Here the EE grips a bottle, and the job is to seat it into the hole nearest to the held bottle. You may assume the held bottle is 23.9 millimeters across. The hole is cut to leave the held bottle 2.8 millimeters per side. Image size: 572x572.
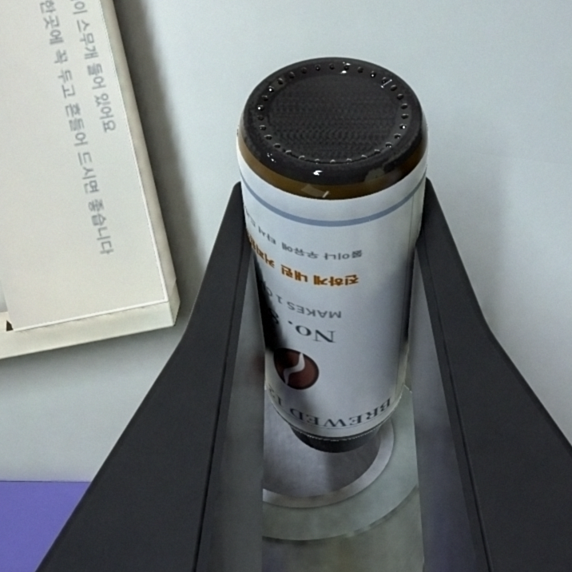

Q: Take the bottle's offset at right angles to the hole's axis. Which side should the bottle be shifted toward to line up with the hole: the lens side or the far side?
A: the far side
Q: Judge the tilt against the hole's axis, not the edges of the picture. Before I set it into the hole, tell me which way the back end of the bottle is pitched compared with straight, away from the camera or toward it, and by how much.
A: Toward the camera by 13°
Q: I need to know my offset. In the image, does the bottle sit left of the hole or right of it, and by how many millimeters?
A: Right of it, 5.8 mm
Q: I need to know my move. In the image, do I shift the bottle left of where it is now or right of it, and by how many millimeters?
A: Left of it, 5.8 mm
